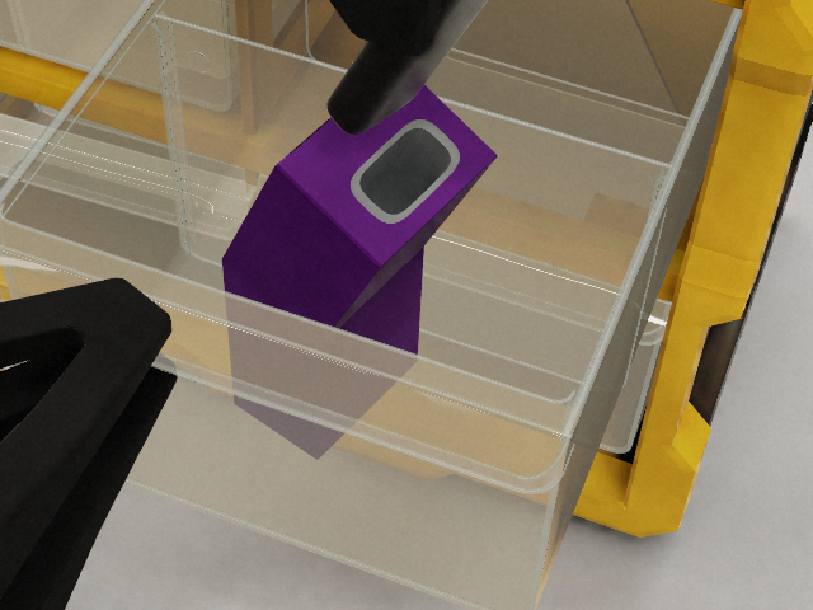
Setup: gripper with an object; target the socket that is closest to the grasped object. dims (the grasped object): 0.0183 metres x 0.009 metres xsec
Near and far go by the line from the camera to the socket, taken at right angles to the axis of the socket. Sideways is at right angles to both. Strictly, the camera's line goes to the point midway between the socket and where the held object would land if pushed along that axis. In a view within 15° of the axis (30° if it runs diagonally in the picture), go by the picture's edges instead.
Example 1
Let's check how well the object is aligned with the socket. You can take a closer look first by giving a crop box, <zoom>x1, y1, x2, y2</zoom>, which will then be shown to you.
<zoom>130, 0, 510, 380</zoom>
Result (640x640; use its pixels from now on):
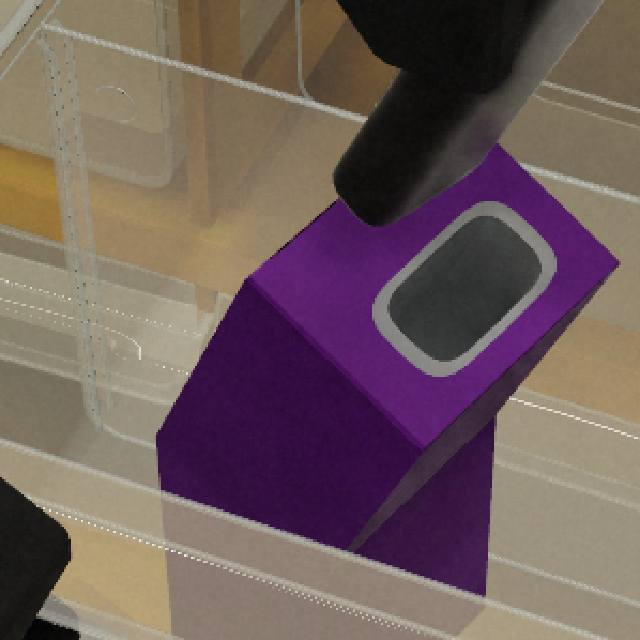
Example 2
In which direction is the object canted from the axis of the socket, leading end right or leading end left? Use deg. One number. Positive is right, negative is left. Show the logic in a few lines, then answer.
Leading end at [405, 170]
10 mm back along its center line: [437, 124]
If it were straight, that would be at [434, 123]
The difference has a component of 3.0 px right
At about 9.79 px/mm, that's 3.0 / 9.79 = 0.3 mm
Its tail end leans asin(0.3 / 10) = 2° that way, so its leading end points left
Answer: -2
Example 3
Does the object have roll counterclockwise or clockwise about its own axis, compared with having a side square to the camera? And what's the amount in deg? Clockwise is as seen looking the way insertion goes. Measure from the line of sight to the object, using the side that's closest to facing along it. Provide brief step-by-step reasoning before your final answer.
Across its leading end, its midline runs from [378, 137] to [431, 202]
Square to the camera, that would run from [370, 144] to [439, 195]
So it's rolled about 19° clockwise
Answer: Clockwise, 19°
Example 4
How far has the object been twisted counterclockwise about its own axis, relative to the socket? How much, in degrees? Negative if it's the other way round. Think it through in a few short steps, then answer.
Across its leading end, its midline runs from [378, 137] to [431, 202]
Matched to the socket, that would run from [375, 139] to [435, 200]
So it's rolled about 7° clockwise
Answer: -7
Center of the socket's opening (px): [465, 287]
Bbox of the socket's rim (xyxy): [388, 215, 541, 361]
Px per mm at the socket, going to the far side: 7.6
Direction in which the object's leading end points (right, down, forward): [-0.35, 0.36, 0.87]
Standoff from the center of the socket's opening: 14.4 mm
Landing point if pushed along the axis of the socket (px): [365, 232]
